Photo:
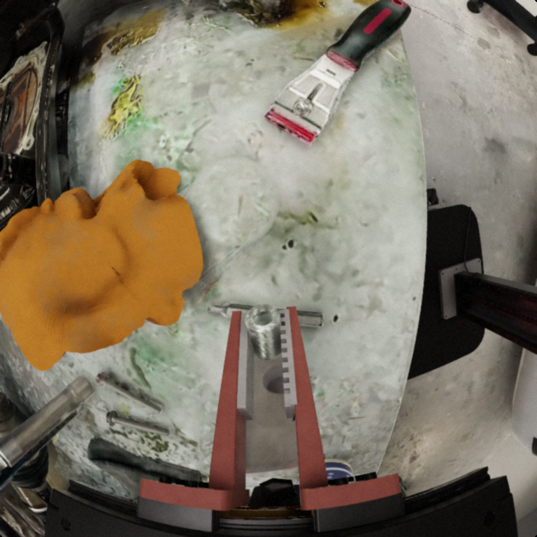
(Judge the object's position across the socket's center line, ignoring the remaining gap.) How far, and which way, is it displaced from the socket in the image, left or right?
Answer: 2.0 mm left
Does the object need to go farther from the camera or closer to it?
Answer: Closer to the camera, by 2.0 mm.
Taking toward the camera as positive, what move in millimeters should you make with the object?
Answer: 2.0 mm
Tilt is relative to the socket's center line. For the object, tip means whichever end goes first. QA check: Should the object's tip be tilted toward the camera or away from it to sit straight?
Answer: The tip should be tilted 5° toward the camera.
